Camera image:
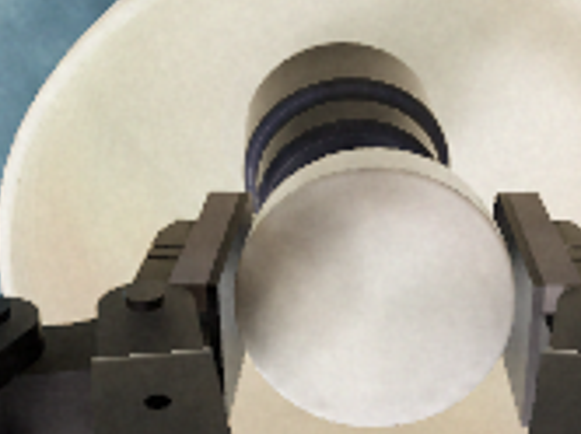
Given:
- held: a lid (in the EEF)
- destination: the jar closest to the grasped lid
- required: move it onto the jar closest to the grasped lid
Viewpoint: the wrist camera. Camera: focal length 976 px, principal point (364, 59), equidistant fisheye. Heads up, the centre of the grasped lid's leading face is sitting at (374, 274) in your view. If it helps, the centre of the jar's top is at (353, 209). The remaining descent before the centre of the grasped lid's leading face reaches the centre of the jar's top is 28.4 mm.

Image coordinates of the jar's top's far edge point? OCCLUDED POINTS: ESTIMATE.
(367, 283)

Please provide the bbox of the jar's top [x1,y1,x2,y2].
[258, 126, 445, 284]

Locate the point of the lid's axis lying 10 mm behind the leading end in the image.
(375, 299)

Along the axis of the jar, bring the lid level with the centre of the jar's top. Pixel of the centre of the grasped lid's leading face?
(356, 180)

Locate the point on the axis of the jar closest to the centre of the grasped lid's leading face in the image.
(370, 305)

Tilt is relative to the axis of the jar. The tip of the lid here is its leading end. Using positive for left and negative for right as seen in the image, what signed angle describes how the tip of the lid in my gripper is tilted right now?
-3°

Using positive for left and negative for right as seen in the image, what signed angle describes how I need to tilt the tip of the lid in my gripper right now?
3°

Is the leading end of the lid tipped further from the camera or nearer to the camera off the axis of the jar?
further

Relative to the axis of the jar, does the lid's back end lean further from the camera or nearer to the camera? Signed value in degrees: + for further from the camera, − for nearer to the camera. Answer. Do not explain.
-16

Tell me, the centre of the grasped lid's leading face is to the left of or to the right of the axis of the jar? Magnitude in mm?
right, 1.5 mm

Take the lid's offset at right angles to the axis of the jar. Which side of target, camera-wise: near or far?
Near.

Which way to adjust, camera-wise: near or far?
Far.

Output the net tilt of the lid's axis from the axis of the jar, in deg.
16°
